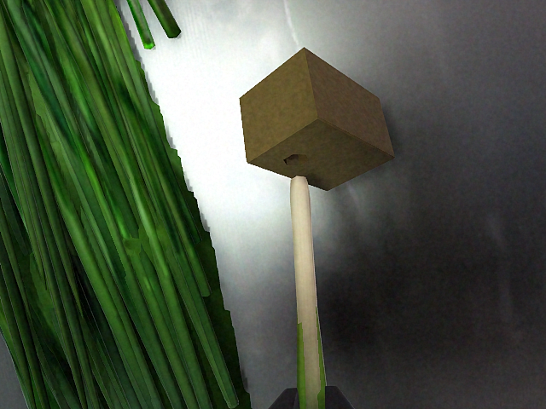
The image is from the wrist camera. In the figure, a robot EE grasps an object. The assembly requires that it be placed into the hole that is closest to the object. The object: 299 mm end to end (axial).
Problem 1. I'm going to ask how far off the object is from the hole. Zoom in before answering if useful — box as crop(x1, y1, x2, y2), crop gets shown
crop(230, 140, 380, 290)
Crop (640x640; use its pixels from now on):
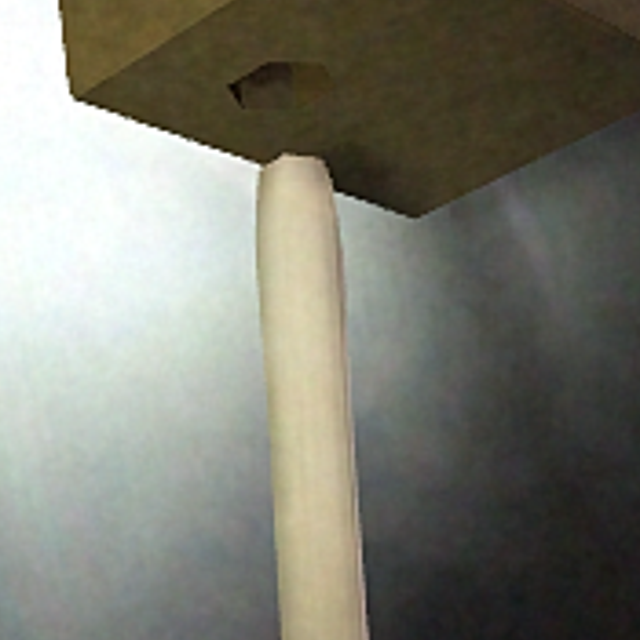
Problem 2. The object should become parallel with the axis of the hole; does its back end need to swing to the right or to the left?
right
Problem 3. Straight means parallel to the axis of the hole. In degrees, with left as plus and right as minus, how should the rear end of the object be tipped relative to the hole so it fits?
-5°
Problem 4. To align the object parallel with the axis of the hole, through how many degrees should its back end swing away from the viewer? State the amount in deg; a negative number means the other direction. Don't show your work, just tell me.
11
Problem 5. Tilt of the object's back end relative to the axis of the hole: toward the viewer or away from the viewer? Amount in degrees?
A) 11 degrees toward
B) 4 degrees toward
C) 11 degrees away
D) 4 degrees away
A
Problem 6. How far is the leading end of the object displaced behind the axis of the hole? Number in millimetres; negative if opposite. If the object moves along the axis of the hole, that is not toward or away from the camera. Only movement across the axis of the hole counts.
-0.2
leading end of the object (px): (293, 162)
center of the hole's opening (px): (282, 86)
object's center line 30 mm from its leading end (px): (316, 499)
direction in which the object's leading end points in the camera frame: [-0.02, -0.83, 0.55]
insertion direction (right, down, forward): [-0.12, -0.91, 0.39]
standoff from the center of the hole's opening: 7.1 mm
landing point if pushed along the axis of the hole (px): (281, 85)
